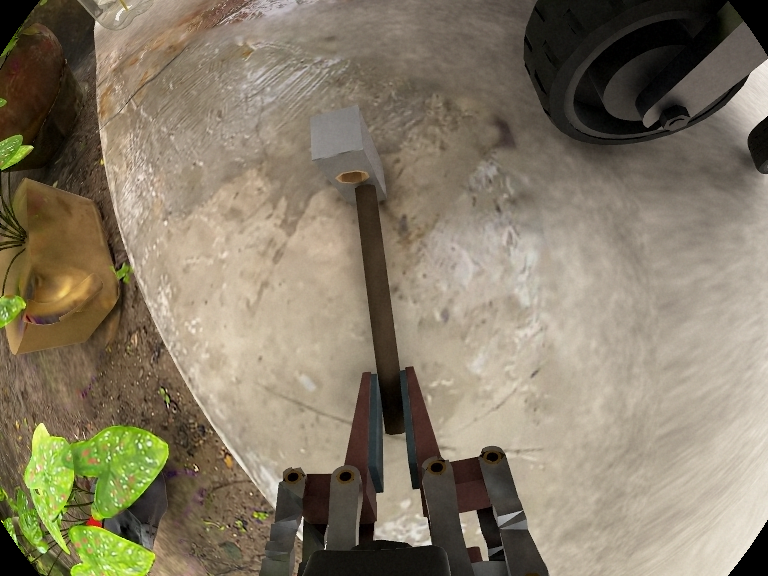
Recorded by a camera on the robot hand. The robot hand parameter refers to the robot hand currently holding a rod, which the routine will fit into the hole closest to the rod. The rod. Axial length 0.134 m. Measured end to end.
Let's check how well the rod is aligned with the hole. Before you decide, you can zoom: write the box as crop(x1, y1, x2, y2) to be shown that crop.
crop(300, 140, 410, 250)
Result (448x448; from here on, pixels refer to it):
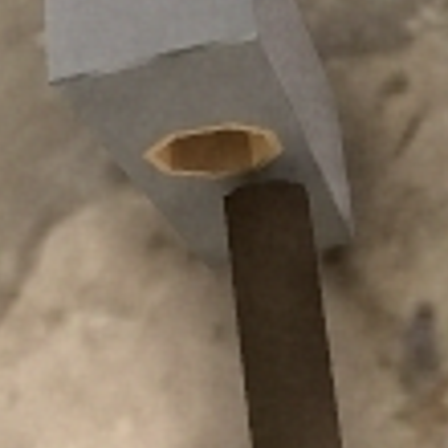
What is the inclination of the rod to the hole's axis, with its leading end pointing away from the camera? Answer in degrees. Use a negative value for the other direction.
0
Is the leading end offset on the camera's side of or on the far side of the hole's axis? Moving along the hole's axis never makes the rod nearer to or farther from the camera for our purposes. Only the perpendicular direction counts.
Far side
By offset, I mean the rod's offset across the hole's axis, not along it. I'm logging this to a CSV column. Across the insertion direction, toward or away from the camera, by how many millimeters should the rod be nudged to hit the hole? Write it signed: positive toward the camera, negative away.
9.1
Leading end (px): (266, 195)
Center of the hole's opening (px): (213, 152)
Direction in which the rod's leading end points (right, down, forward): [-0.13, -0.99, 0.09]
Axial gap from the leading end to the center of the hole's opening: 3.1 mm
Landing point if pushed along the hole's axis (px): (263, 175)
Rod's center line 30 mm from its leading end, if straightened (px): (291, 404)
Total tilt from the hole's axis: 0 degrees
